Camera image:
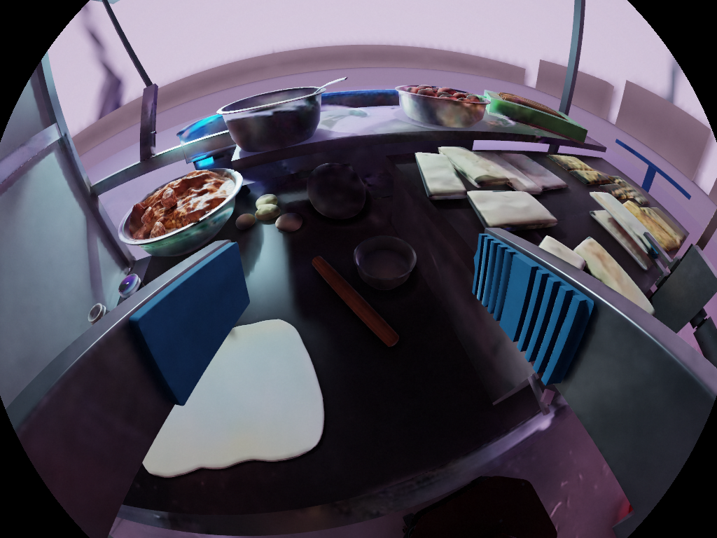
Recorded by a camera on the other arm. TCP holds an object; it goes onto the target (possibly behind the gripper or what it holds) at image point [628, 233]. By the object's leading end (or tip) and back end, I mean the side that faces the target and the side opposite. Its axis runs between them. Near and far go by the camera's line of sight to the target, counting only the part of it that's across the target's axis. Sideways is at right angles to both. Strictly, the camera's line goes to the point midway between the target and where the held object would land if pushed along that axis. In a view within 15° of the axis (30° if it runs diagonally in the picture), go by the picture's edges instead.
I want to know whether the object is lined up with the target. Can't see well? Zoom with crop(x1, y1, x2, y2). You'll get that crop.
crop(540, 160, 670, 290)
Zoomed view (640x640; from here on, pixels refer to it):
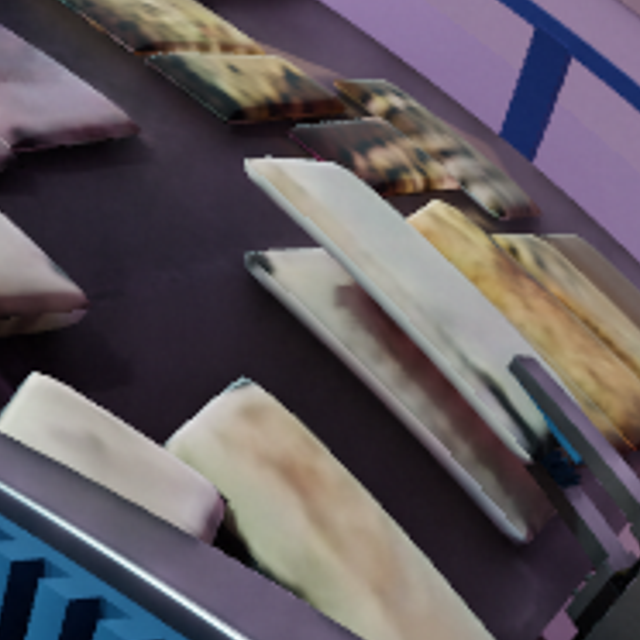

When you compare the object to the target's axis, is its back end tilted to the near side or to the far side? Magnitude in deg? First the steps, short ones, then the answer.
If it were straight, the object would be seen about 73° from end-on
It's seen about 74° from end-on
Its back end leans 74 - 73 = 1° to the far side, so its leading end points to the near side
So: 1° to the far side

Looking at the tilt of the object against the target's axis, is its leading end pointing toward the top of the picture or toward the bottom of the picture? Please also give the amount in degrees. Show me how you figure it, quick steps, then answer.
Leading end at (419, 305)
10 mm back along its center line: (430, 285)
If it were straight, that would be at (430, 285)
The difference has a component of 0.2 px toward the bottom of the picture
At about 2.37 px/mm, that's 0.2 / 2.37 = 0.1 mm
Its back end leans asin(0.1 / 10) = 1° that way, so its leading end points toward the top of the picture
So: 1° up

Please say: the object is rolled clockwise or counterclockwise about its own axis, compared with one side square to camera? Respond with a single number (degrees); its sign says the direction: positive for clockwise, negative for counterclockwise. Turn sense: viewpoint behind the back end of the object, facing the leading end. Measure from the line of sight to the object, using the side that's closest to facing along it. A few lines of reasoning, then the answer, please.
Across its leading end, its midline runs from (286, 178) to (554, 455)
Square to the camera, that would run from (264, 182) to (565, 440)
So it's rolled about 18° clockwise
So: 18

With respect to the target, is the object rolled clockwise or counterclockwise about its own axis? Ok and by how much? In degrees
6° clockwise

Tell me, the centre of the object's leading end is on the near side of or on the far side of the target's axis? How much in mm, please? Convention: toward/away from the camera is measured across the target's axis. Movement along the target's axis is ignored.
Hard to tell from this view: probably between 38.0 mm to the near side and 18.0 mm to the near side. A closer look or another angle would help.

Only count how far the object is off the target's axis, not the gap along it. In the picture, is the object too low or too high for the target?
It's too high in the picture.

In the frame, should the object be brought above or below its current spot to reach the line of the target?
Below

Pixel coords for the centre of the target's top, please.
(434, 360)

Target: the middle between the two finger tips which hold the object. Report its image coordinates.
(508, 384)

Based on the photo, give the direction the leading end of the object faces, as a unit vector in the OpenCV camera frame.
[0.01, 0.68, 0.73]

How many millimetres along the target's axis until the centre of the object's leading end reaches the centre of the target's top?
22.8 mm

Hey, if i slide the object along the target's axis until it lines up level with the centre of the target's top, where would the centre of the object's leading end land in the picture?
(393, 349)
